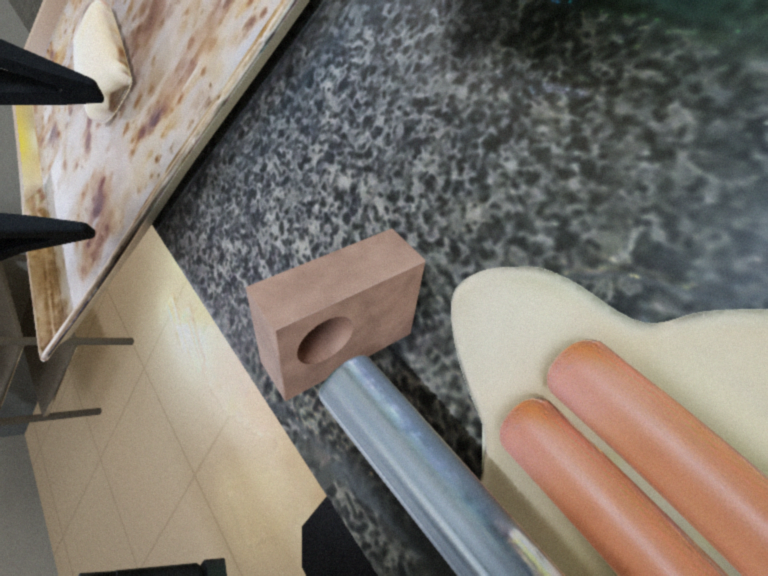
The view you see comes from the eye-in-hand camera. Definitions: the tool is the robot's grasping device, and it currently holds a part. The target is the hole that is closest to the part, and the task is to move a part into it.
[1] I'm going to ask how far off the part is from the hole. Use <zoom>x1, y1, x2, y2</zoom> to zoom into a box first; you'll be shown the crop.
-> <zoom>140, 136, 580, 576</zoom>
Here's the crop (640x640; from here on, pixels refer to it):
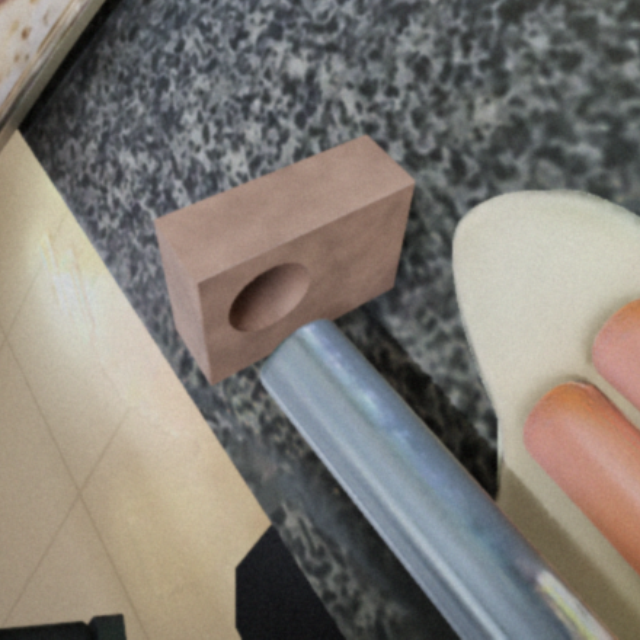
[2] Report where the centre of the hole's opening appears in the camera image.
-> (270, 297)
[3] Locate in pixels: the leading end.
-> (297, 351)
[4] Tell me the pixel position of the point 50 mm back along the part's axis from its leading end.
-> (433, 514)
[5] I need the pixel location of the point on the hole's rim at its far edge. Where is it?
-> (284, 316)
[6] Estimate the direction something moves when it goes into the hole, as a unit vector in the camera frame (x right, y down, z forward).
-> [-0.58, -0.63, 0.52]
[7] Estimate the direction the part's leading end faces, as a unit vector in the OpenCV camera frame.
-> [-0.64, -0.63, 0.45]
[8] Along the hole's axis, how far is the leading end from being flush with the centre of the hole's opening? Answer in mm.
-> 17 mm
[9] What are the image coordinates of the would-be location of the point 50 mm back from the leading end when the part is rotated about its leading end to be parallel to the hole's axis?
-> (421, 522)
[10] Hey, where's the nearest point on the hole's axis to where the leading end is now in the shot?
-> (305, 344)
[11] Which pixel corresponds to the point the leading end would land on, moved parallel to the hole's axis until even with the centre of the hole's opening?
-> (262, 304)
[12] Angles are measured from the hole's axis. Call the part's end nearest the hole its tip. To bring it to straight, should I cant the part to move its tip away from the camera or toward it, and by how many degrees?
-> Tip away from the camera, 4°
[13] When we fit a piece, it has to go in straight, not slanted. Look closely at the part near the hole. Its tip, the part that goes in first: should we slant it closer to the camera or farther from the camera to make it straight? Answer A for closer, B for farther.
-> B
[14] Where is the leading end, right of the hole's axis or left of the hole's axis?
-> left
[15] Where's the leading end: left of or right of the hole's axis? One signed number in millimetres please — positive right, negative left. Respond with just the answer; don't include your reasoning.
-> -3
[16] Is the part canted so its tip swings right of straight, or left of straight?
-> Left
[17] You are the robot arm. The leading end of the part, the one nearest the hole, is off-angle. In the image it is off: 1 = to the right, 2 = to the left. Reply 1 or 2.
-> 2
